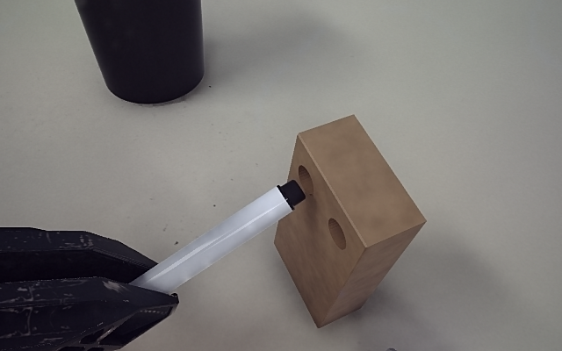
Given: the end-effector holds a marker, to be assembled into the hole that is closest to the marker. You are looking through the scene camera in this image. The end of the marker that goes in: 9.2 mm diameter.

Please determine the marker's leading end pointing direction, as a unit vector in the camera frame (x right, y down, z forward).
[0.83, -0.55, 0.01]

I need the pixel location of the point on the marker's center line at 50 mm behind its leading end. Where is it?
(165, 277)

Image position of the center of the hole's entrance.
(305, 180)

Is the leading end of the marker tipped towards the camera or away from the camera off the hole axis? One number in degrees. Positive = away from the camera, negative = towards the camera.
-18

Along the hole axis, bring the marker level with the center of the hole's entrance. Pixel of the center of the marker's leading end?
(311, 183)

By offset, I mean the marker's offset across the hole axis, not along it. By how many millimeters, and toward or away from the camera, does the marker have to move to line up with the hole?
3.5 mm away from the camera.

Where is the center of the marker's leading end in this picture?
(300, 188)

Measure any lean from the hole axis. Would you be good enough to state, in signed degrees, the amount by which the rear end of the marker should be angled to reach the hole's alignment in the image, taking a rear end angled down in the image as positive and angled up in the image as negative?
-13°

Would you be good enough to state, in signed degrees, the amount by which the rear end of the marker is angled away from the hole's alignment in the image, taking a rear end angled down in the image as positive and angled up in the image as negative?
+13°

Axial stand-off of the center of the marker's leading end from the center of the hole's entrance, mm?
3.9 mm
